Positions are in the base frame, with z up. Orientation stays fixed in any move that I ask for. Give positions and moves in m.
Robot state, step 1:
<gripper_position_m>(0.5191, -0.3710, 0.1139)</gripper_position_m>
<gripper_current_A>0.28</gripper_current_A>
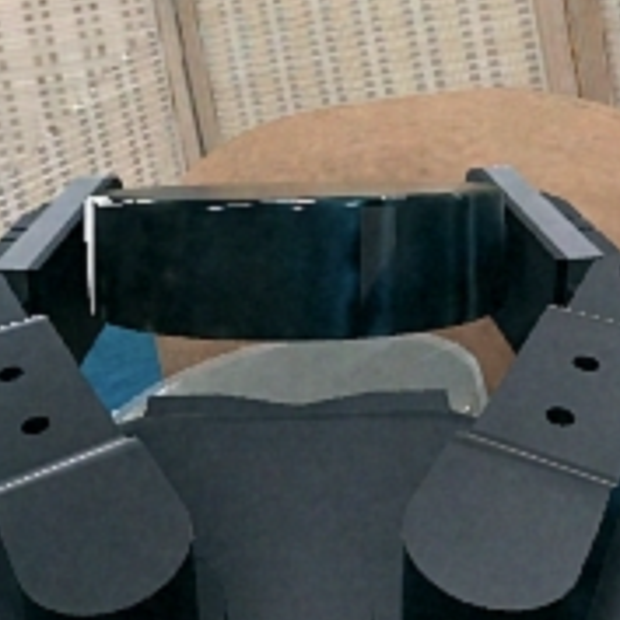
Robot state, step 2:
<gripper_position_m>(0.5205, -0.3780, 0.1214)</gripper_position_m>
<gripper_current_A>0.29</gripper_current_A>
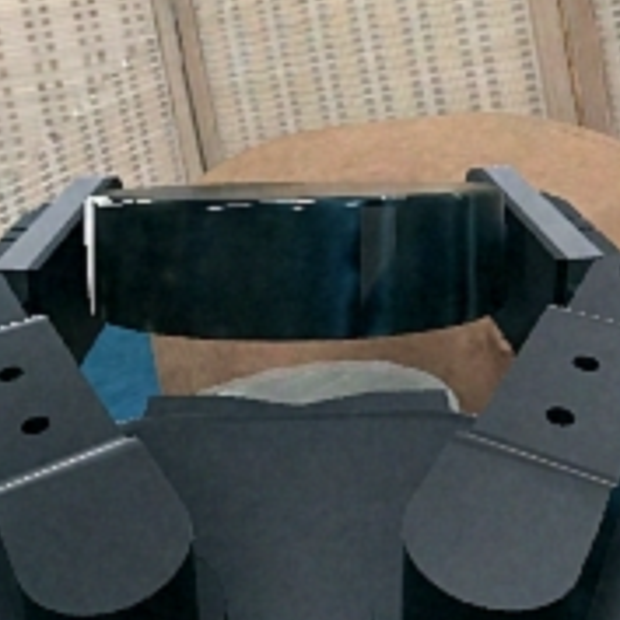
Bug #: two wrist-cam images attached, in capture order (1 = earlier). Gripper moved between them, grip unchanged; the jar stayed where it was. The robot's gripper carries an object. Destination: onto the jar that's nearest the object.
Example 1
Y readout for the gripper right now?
-0.3780
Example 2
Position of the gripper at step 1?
(0.5191, -0.3710, 0.1139)
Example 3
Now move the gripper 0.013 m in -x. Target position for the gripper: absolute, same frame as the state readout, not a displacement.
(0.5075, -0.3780, 0.1214)
